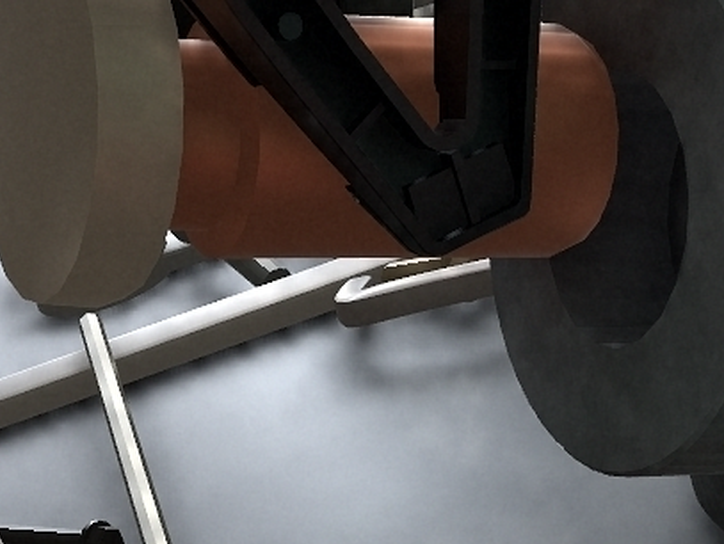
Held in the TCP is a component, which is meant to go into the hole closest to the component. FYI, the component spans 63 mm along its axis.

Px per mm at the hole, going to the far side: 4.7
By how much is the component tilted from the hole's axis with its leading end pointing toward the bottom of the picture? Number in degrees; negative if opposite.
0
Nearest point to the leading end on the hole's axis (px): (605, 207)
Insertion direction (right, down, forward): [0.90, -0.04, 0.43]
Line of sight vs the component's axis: 61°
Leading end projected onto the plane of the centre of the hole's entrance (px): (572, 141)
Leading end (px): (563, 141)
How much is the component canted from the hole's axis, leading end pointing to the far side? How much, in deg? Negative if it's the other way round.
0
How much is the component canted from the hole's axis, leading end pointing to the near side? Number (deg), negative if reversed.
0
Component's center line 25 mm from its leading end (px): (362, 137)
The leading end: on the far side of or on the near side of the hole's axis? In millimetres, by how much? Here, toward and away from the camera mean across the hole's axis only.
9.4 mm to the far side
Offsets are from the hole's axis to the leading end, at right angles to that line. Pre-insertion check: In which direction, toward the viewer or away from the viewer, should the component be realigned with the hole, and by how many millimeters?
Toward the viewer, 9.4 mm
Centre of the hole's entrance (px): (613, 207)
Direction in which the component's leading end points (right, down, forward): [0.91, -0.04, 0.42]
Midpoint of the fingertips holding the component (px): (411, 209)
